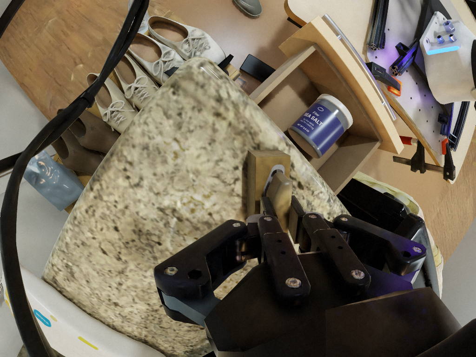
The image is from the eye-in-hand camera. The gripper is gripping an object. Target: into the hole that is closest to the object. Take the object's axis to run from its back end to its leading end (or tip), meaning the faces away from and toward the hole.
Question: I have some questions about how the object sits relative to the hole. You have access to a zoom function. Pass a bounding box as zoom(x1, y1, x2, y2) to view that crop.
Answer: zoom(220, 130, 350, 260)
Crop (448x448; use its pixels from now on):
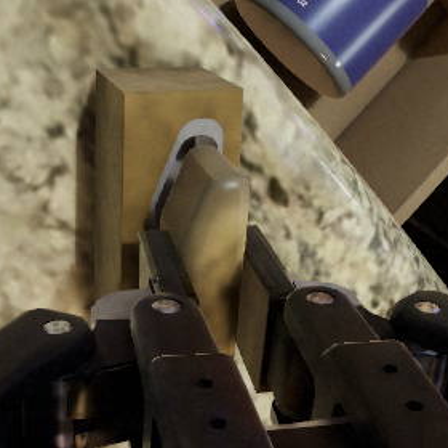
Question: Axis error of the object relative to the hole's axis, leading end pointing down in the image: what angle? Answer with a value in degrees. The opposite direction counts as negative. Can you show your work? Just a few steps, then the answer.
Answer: Leading end at [184, 254]
20 mm back along its center line: [200, 290]
If it were straight, that would be at [211, 290]
The difference has a component of 0.9 px up in the image
At about 4.2 px/mm, that's 0.9 / 4.2 = 0.2 mm
Its back end leans asin(0.2 / 20) = 1° that way, so its leading end points down in the image
Answer: 1
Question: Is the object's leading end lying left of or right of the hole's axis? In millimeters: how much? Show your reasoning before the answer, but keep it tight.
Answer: Leading end at [184, 254], hole at [181, 248]
Gap along the axis ≈ 3.0 mm
Pushed straight in, it lands at [180, 249]
Its miss has a component of 1.0 px left
Scale that way ≈ 3.94 px/mm
Offset = 1.0 / 3.94 = 0.3 mm
Answer: Left, 0.3 mm
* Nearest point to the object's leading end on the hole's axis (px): [185, 253]
